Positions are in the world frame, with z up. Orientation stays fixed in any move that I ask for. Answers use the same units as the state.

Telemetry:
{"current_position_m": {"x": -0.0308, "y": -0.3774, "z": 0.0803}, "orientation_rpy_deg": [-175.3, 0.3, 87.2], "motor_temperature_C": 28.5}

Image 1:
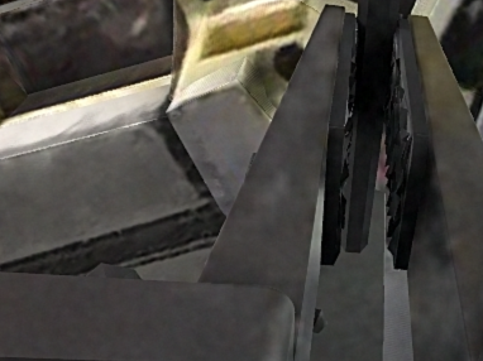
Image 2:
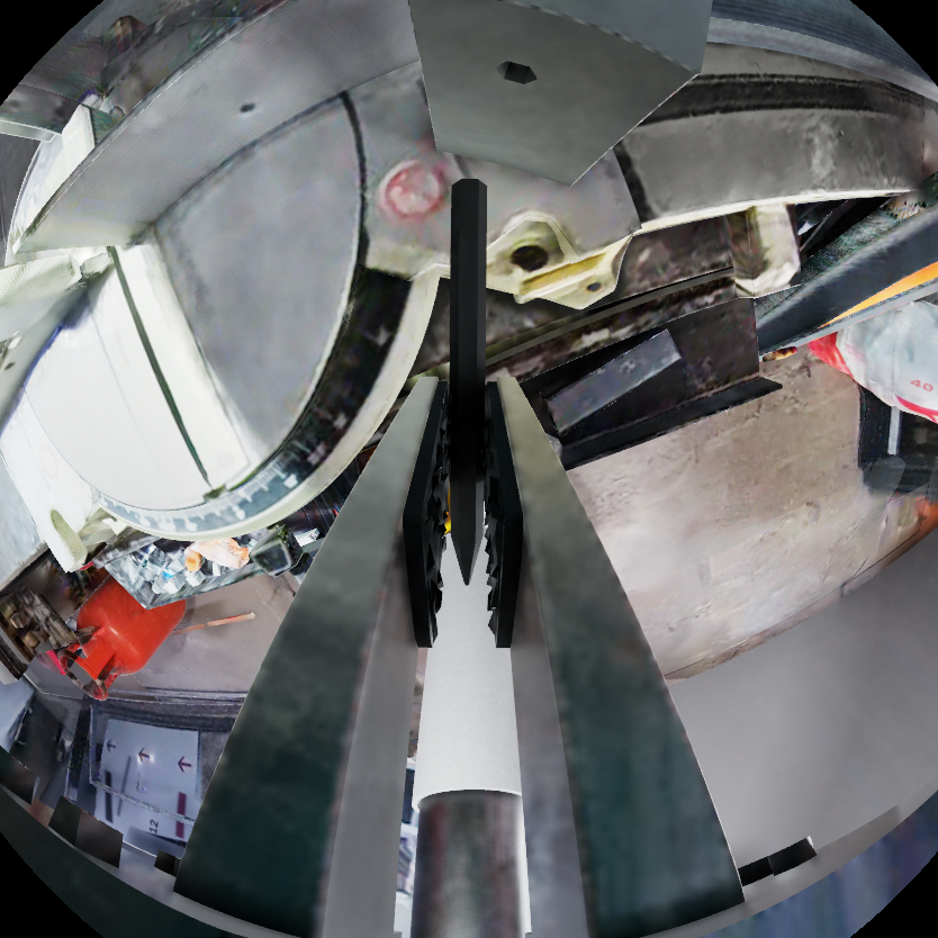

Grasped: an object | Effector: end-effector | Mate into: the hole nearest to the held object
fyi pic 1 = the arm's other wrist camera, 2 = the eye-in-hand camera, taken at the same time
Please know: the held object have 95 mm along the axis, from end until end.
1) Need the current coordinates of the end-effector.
{"x": -0.0308, "y": -0.3774, "z": 0.0803}
